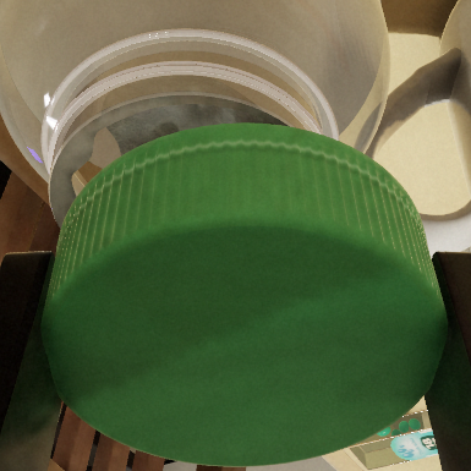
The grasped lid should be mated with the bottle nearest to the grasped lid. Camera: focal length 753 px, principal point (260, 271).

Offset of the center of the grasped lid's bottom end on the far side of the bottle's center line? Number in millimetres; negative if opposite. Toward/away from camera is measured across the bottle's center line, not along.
0
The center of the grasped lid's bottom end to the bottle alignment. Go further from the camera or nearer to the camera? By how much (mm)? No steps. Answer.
0 mm
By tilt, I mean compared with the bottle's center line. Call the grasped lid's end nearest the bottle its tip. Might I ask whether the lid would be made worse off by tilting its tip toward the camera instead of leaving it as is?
No
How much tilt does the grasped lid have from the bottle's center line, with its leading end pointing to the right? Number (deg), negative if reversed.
1
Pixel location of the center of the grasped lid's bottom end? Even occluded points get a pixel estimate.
(243, 273)
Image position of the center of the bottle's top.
(191, 207)
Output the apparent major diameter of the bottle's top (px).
284 px
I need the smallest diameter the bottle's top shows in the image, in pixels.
199 px
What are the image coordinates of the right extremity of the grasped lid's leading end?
(422, 272)
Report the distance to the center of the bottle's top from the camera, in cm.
13.2 cm
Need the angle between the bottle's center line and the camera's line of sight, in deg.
46°
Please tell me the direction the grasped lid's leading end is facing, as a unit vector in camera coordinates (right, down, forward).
[-0.04, -0.72, 0.69]
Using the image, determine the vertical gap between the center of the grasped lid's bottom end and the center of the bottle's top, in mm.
15 mm
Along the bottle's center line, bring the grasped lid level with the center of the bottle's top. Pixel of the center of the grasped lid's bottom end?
(241, 206)
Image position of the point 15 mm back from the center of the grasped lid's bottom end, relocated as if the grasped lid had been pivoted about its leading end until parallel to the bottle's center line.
(246, 350)
